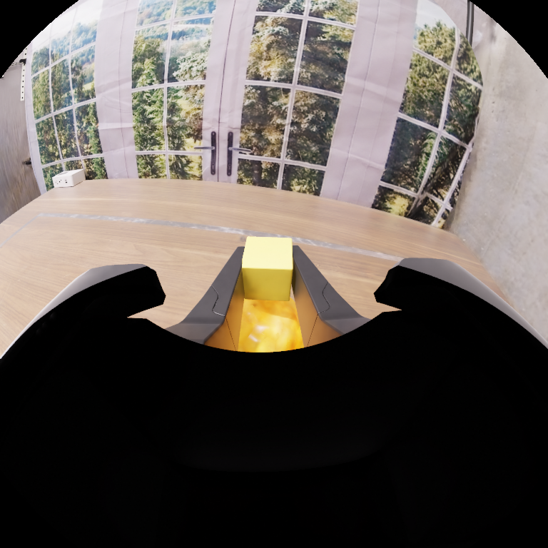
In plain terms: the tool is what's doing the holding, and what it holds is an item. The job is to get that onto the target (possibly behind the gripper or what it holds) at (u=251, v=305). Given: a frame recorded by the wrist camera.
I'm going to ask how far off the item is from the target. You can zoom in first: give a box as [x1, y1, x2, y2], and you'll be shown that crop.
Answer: [200, 250, 320, 370]
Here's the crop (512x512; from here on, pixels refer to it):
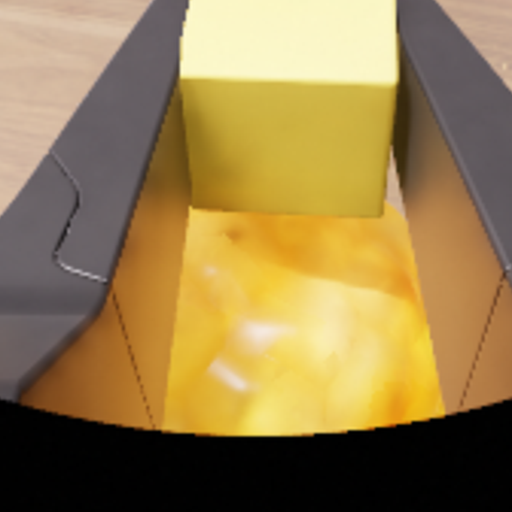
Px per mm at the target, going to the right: 7.3
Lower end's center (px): (292, 145)
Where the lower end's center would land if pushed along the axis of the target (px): (284, 200)
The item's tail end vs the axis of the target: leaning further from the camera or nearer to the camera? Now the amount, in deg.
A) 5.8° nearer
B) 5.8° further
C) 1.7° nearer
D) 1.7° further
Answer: A
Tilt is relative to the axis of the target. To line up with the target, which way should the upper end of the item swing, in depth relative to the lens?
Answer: Away from the lens
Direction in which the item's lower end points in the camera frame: [-0.02, 0.70, 0.71]
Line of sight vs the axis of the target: 42.1°
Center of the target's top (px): (221, 237)
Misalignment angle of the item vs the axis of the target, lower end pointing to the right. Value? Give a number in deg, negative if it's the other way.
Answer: 5.9
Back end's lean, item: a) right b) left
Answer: b
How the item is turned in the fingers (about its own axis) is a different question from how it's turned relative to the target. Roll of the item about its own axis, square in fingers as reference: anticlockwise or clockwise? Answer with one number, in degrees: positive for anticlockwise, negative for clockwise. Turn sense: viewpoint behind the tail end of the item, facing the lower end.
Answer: -5.2
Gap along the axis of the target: 10.6 mm
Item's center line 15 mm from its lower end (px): (292, 64)
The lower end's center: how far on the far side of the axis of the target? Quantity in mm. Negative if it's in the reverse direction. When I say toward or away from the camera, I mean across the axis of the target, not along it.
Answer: 8.6
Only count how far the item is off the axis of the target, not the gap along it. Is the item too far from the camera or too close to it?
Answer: Too far from the camera, by 8.6 mm.
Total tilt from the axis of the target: 8.2°
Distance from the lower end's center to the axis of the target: 11.8 mm
